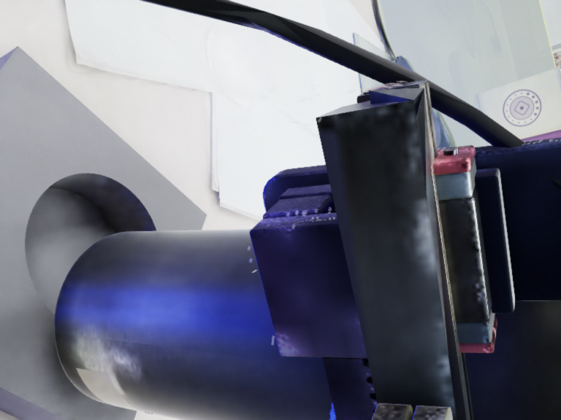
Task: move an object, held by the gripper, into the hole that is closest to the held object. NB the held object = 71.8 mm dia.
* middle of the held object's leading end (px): (123, 315)
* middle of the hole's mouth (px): (100, 251)
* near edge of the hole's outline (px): (26, 264)
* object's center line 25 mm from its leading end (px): (165, 319)
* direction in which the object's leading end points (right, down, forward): [-0.82, 0.03, 0.56]
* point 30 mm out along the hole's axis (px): (143, 239)
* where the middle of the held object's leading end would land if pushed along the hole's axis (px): (96, 320)
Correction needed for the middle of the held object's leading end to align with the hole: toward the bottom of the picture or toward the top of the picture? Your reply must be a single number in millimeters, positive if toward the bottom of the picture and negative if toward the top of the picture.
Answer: -30
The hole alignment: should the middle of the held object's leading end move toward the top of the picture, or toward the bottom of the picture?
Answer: up
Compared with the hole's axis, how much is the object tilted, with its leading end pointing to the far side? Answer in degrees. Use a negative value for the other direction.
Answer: -1
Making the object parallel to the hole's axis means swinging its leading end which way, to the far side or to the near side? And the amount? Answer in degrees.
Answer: far side, 1 degree
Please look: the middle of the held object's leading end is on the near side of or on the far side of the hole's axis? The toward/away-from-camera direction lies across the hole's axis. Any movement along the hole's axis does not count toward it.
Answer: near side
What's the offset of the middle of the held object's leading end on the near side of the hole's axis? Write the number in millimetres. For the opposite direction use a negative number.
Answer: 10
